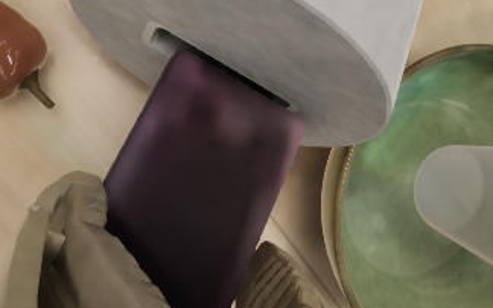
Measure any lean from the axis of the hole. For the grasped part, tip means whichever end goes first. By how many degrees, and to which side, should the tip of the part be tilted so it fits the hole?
2° to the left

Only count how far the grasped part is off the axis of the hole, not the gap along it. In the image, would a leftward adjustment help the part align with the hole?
Yes

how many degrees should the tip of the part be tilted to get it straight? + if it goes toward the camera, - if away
-6°

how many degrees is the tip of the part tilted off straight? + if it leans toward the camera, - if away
+6°

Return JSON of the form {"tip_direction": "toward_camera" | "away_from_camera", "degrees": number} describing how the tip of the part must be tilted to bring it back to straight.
{"tip_direction": "away_from_camera", "degrees": 6}
